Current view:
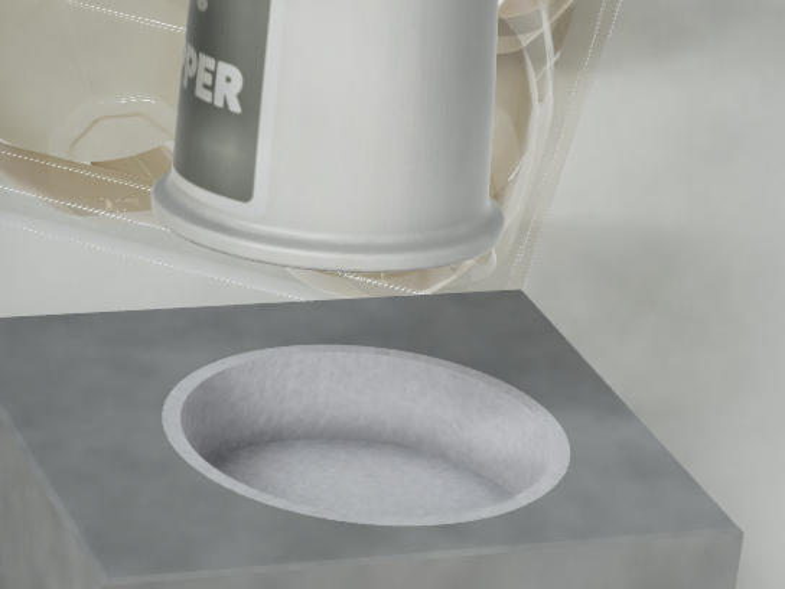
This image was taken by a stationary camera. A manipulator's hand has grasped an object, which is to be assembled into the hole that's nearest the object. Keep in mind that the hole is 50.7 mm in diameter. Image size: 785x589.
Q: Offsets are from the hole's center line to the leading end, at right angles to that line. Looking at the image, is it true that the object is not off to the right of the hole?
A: Yes
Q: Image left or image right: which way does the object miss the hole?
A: Image left
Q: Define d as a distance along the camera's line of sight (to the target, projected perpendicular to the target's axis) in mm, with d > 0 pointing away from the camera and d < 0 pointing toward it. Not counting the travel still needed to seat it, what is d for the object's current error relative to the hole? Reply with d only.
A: -6.9
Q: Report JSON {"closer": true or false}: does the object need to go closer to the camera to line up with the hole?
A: {"closer": false}
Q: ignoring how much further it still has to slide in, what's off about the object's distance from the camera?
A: it's too close
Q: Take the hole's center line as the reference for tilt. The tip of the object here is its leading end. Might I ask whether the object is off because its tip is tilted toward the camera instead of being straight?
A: Yes
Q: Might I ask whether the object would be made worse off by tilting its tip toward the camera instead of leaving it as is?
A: Yes
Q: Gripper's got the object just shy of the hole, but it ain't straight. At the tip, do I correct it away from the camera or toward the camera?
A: Away
